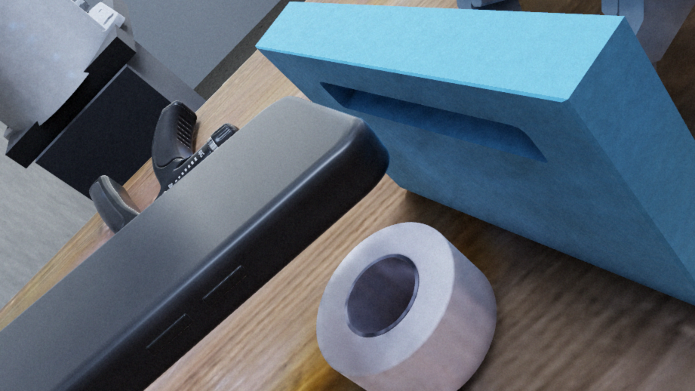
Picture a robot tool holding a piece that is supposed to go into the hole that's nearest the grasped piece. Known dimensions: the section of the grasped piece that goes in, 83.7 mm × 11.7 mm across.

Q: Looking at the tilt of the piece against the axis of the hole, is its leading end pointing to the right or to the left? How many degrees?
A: Right, 13°
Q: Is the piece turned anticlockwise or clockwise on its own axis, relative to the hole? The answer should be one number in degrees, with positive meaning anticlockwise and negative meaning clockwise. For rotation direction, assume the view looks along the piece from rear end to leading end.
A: 13
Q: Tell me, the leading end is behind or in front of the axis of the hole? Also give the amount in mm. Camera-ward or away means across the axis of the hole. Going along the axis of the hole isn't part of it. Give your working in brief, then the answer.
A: Leading end at (334, 118), hole at (413, 115)
Gap along the axis ≈ 14.0 mm
Pushed straight in, it lands at (365, 76)
Its miss has a component of 2.9 px toward the viewer
Scale that way ≈ 1.1 px/mm
Offset = 2.9 / 1.1 = 2.6 mm
Answer: In front, 2.6 mm
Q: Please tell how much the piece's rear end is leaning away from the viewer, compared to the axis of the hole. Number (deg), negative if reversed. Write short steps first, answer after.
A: If it were straight, the piece would be seen about 77° from end-on
It's seen about 81° from end-on
Its rear end leans 81 - 77 = 4° away from the viewer, so its leading end points toward the viewer
Answer: 4
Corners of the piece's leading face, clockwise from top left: (289, 91), (367, 116), (398, 156), (311, 119)
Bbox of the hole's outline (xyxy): [316, 80, 550, 164]
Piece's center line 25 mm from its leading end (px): (260, 181)
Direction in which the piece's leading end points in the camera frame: [0.75, -0.65, 0.10]
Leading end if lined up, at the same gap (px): (383, 156)
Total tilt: 13°
